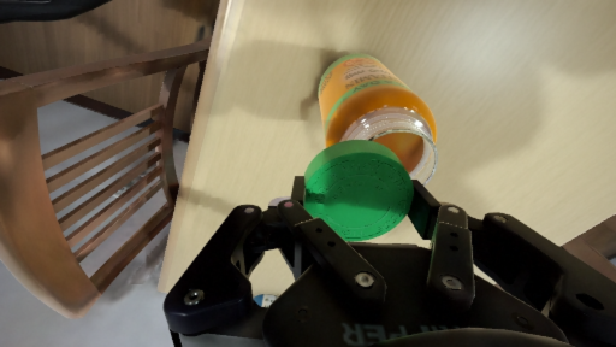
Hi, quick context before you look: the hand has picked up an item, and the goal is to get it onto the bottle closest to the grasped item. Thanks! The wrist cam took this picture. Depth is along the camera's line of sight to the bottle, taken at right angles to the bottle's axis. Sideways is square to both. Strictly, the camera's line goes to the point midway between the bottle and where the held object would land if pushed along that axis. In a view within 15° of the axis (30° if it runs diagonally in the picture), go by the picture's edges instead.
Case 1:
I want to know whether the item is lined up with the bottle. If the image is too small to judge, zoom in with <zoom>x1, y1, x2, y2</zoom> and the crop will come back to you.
<zoom>240, 40, 510, 310</zoom>
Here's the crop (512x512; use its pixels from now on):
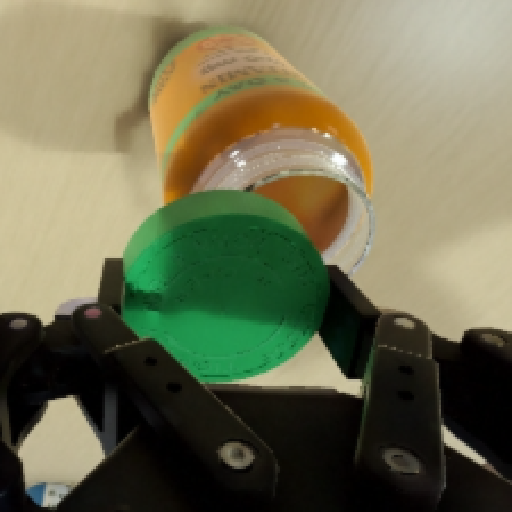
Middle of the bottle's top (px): (289, 246)
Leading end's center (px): (214, 278)
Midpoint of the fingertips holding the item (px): (213, 278)
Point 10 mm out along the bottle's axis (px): (297, 262)
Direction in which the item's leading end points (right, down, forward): [0.00, -0.52, 0.86]
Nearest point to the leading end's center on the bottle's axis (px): (295, 258)
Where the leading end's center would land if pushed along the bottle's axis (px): (211, 266)
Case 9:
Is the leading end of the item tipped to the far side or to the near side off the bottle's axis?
Far side
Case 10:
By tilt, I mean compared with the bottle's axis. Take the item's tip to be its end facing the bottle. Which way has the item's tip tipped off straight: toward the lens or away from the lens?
Away from the lens, by 4.3°.
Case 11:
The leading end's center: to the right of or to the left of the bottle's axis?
Left
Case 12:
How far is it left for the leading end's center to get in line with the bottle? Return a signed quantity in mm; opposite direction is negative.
-29.0
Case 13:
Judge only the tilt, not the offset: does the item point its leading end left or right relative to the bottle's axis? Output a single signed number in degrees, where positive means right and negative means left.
-1.2
